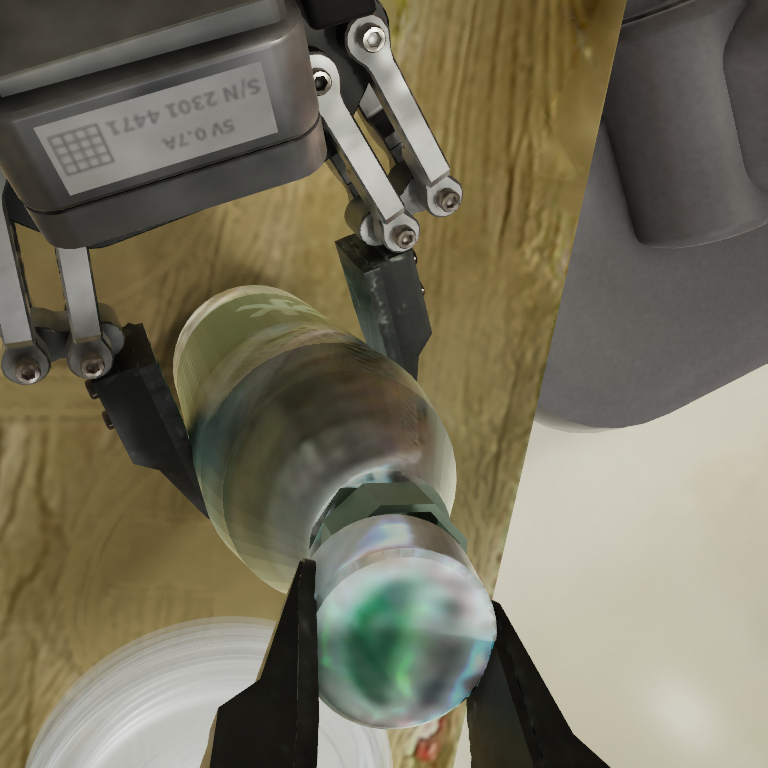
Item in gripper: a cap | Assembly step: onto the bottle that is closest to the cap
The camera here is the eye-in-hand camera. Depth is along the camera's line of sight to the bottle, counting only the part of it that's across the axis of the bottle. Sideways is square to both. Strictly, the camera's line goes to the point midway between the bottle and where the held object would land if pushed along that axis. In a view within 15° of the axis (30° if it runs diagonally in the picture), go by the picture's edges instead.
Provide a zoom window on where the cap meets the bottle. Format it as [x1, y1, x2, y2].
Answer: [140, 370, 490, 720]
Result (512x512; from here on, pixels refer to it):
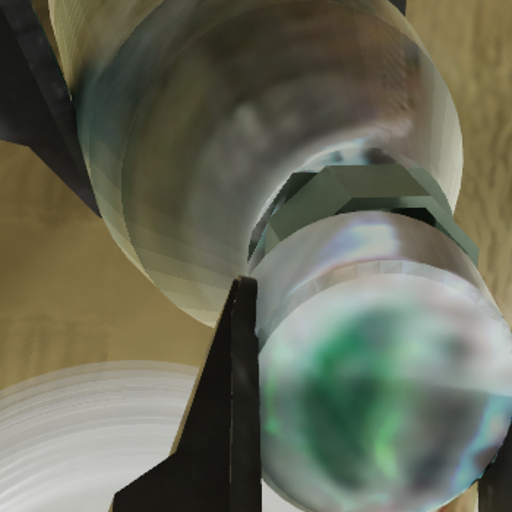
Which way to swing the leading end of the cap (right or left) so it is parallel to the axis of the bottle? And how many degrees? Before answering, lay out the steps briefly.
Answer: Leading end at (361, 334)
10 mm back along its center line: (376, 380)
If it were straight, that would be at (389, 378)
The difference has a component of 12.5 px left
At about 9.55 px/mm, that's 12.5 / 9.55 = 1.3 mm
Its tail end leans asin(1.3 / 10) = 7° that way, so its leading end points right
Final answer: Left, 7°
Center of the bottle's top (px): (383, 291)
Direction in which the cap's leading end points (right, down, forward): [-0.15, -0.25, 0.96]
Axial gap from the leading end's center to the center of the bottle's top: 5.5 mm
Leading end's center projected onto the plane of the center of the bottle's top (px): (348, 312)
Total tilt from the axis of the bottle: 8°
